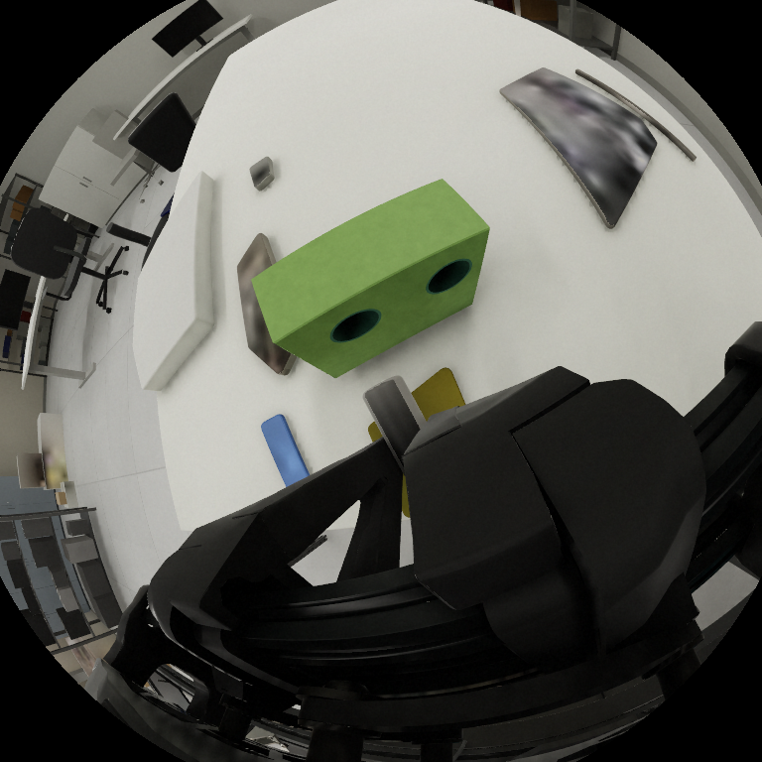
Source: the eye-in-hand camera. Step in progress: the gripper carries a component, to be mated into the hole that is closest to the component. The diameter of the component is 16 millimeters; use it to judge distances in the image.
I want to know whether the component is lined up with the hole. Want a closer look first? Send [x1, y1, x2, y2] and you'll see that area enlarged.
[280, 250, 510, 480]
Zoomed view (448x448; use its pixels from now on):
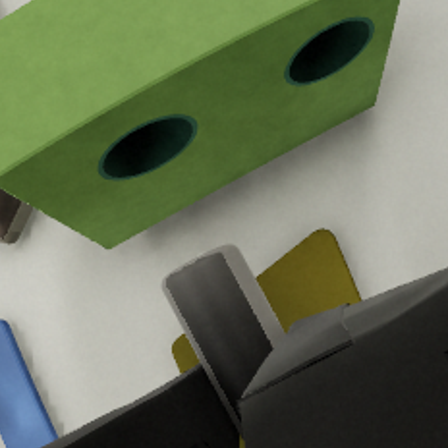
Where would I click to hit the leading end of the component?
(195, 260)
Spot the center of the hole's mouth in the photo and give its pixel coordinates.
(148, 149)
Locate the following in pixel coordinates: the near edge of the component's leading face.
(193, 257)
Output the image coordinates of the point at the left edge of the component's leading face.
(157, 281)
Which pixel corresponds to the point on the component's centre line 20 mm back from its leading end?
(247, 356)
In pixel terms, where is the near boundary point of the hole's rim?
(138, 128)
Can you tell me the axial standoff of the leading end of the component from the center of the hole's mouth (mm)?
29.3 mm
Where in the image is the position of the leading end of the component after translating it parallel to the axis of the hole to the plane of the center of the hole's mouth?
(129, 133)
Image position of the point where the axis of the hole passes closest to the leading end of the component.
(210, 266)
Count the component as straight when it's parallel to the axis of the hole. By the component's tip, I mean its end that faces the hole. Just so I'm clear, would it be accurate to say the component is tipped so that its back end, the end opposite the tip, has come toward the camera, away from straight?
No
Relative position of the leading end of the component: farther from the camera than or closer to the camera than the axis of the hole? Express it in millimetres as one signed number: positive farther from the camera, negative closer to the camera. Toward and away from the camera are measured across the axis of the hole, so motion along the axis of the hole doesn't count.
-10.6
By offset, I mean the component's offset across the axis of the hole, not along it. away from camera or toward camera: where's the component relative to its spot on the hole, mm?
toward camera, 10.6 mm
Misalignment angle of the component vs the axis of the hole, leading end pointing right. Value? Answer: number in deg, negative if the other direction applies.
-1
